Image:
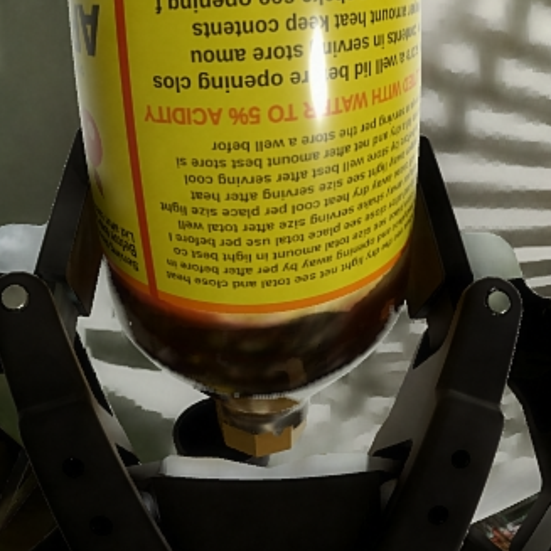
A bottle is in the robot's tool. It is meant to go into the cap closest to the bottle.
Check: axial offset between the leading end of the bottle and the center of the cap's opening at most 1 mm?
No
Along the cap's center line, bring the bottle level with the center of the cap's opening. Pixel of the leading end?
(263, 436)
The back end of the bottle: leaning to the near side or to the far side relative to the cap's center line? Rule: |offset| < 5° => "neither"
neither
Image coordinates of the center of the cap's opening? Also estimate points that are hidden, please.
(221, 429)
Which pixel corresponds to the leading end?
(261, 425)
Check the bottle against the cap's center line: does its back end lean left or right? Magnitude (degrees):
Right, 1°
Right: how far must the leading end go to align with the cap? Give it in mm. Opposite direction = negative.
-12.3
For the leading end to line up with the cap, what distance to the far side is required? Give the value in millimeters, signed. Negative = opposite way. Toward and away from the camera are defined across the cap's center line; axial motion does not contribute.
5.1
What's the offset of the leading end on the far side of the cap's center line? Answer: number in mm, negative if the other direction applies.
-5.1
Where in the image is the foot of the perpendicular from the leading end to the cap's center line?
(219, 417)
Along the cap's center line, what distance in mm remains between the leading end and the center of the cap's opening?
6.8 mm
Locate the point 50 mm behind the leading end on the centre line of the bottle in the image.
(254, 303)
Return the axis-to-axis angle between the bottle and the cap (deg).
1°
